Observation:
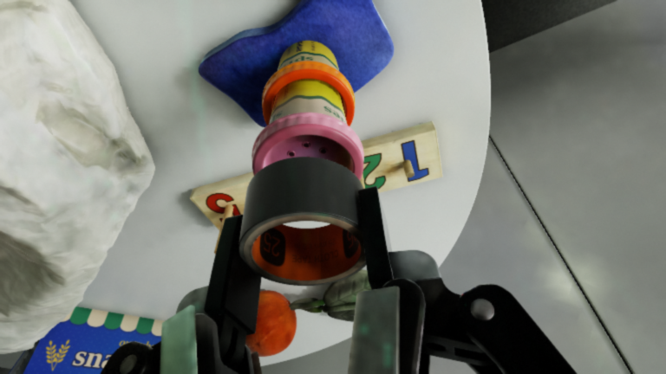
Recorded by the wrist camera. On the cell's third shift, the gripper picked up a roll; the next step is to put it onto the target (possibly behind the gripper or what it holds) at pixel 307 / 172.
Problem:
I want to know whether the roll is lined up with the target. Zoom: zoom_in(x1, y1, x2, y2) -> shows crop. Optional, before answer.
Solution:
zoom_in(180, 40, 430, 290)
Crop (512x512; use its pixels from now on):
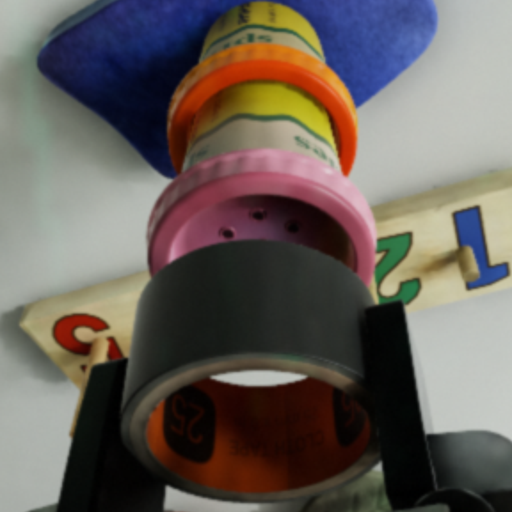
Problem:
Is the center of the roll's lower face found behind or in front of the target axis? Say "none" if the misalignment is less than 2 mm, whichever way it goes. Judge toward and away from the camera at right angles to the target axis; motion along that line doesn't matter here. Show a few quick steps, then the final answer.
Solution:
Leading end at [258, 326], target at [261, 271]
Gap along the axis ≈ 20.1 mm
Pushed straight on, it lands at [260, 258]
Its miss has a component of 12.5 px toward the viewer
Scale that way ≈ 3.44 px/mm
Offset = 12.5 / 3.44 = 3.6 mm
Answer: In front
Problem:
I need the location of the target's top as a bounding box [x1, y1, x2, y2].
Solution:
[148, 178, 372, 345]
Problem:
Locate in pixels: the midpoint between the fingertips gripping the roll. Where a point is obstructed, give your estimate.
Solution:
[260, 353]
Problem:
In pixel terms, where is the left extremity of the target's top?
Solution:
[145, 268]
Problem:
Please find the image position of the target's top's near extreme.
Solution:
[263, 176]
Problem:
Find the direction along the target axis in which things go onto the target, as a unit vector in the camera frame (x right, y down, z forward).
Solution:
[-0.04, -0.70, 0.71]
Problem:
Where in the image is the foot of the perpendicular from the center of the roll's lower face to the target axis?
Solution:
[260, 339]
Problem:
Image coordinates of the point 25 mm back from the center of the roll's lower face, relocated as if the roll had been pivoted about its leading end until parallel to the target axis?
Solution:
[256, 434]
